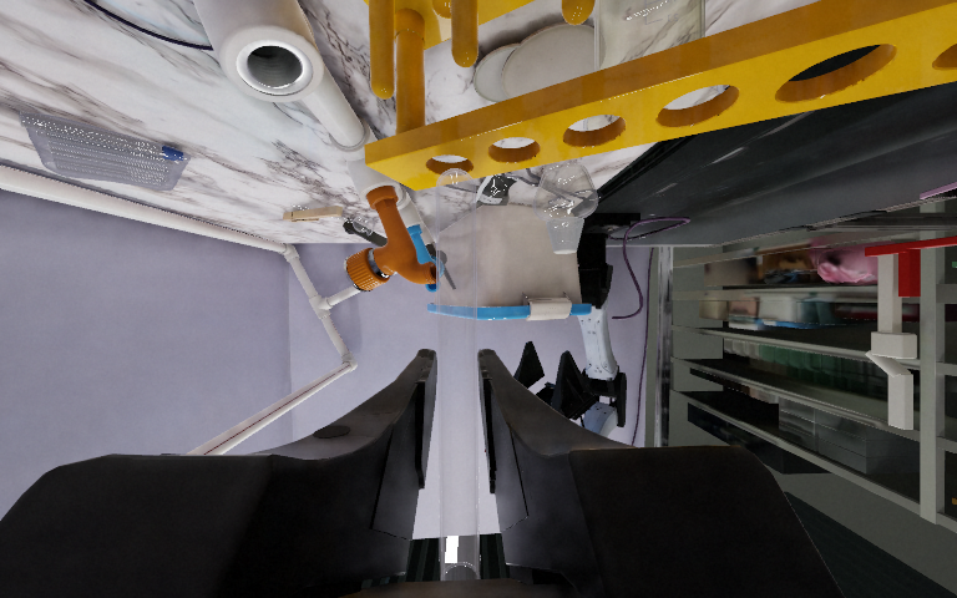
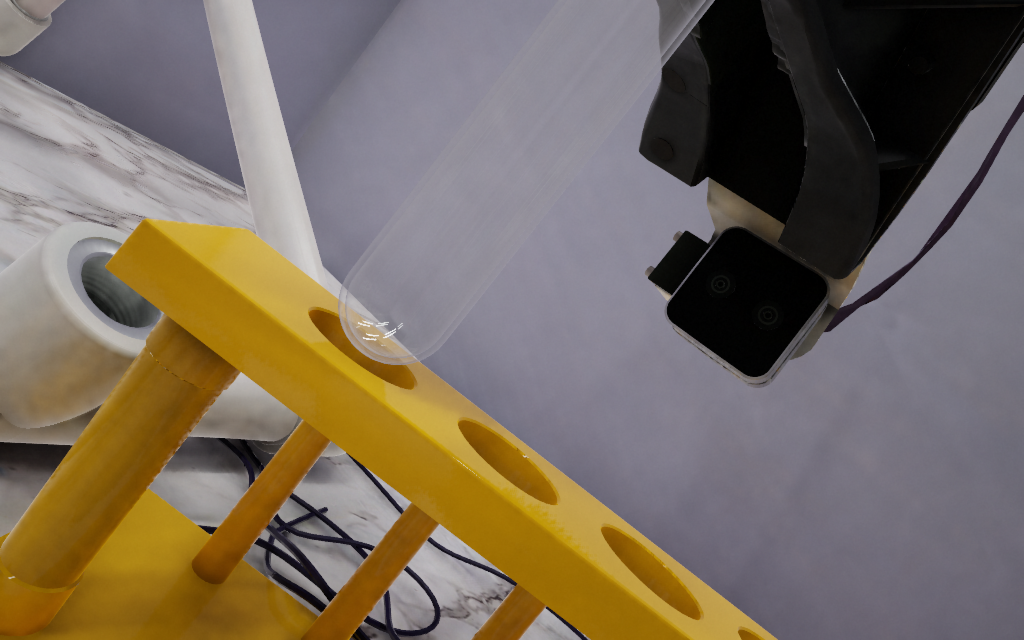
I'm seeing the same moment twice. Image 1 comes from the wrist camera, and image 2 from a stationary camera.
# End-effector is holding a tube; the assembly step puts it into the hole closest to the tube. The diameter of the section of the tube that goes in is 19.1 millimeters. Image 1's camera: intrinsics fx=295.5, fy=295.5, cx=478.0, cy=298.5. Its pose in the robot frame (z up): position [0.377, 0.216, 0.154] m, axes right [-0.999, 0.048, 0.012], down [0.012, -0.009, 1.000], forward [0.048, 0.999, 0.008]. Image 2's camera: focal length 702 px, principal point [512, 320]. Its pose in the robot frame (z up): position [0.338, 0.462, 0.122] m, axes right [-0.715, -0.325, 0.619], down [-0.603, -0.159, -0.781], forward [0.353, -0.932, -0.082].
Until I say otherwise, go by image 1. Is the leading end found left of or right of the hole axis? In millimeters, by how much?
3 mm right
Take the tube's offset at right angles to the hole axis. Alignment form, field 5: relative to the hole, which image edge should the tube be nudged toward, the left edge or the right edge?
Left edge
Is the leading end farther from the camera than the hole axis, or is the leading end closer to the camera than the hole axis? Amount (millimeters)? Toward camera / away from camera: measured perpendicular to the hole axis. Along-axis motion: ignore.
3 mm farther
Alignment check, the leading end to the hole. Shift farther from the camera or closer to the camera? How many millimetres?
3 mm closer
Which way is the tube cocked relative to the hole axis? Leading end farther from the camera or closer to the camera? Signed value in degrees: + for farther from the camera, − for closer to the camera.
0.5
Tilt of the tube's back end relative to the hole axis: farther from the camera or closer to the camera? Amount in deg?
0.5° closer
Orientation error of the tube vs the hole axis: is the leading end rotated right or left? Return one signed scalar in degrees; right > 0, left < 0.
0.1
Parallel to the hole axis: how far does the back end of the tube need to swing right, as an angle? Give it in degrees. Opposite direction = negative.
0.1
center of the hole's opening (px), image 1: [449, 166]
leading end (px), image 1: [455, 170]
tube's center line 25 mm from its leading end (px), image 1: [456, 221]
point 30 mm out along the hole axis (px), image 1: [450, 229]
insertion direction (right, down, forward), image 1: [-0.01, -1.00, -0.01]
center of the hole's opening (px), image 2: [364, 347]
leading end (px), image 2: [363, 351]
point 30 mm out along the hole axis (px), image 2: [470, 210]
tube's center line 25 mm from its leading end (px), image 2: [454, 234]
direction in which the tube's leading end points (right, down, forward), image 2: [-0.62, 0.78, 0.07]
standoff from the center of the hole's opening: 0 mm
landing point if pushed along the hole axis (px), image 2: [361, 353]
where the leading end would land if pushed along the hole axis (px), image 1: [455, 169]
